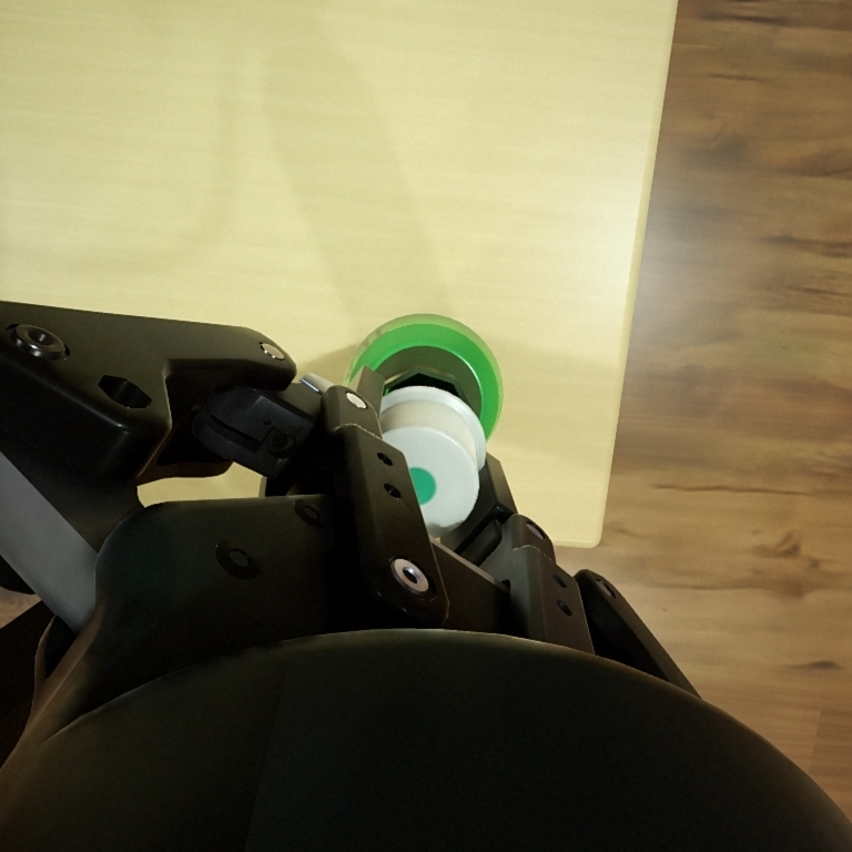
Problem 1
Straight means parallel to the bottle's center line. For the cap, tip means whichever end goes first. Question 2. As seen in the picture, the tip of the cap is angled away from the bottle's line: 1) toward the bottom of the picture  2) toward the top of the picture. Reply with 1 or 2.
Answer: 2
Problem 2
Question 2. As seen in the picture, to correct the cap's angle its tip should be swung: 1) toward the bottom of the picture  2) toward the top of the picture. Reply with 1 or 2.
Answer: 1
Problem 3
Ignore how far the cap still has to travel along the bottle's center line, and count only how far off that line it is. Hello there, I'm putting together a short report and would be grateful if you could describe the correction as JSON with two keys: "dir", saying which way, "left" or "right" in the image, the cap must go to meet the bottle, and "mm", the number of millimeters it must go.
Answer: {"dir": "right", "mm": 0.8}
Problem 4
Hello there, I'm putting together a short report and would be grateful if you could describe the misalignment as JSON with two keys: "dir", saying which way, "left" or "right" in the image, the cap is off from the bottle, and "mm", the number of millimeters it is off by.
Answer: {"dir": "left", "mm": 0.8}
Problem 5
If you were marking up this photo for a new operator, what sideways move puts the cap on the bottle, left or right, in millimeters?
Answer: Right, 0.8 mm
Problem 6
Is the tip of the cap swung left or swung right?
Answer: It's swung right.
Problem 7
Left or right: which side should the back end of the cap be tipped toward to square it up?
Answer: Right
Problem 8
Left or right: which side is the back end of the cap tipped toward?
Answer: Left
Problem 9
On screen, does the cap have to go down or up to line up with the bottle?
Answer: Up
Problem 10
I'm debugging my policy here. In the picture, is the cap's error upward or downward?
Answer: Downward
